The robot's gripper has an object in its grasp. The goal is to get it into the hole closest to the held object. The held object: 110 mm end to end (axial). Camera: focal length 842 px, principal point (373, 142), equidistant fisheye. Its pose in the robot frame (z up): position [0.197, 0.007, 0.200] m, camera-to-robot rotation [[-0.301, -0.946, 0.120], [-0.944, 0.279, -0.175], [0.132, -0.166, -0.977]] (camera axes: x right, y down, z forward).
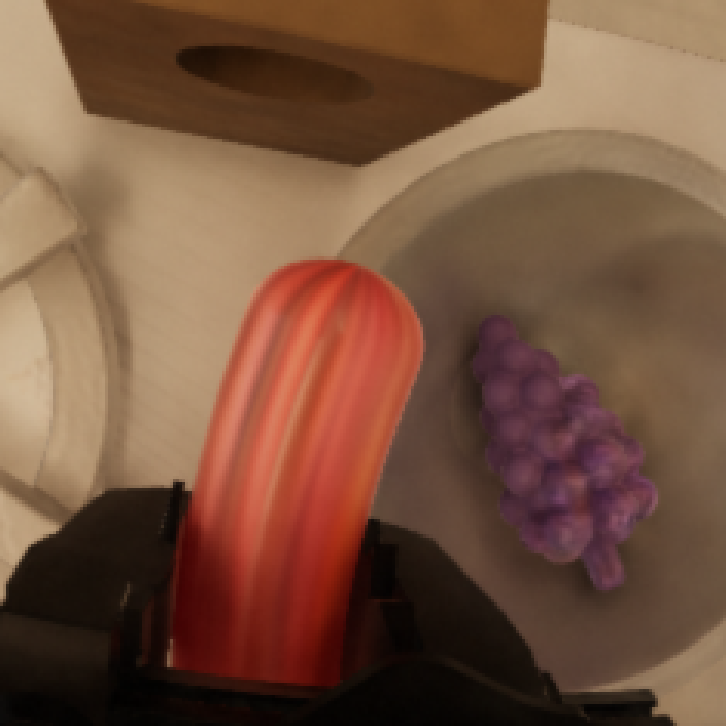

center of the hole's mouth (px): (274, 76)
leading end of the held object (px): (337, 259)
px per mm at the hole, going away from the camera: 1.6
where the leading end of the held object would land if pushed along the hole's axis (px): (365, 82)
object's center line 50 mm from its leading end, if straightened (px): (287, 592)
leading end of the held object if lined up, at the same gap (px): (245, 245)
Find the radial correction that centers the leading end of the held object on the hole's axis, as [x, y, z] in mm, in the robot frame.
[5.9, 12.1, -5.9]
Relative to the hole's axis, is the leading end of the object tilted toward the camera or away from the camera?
toward
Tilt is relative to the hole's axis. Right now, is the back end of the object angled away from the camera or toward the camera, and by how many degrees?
Away from the camera, 4.7 degrees
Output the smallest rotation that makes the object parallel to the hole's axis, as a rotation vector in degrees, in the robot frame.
[2, 4, -1]
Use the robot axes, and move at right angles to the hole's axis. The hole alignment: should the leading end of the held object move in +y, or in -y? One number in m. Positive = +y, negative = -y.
0.0121
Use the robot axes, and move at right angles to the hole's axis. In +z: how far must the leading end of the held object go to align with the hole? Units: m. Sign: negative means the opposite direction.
-0.0059
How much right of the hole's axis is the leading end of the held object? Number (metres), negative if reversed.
0.0136
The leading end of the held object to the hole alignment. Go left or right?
left
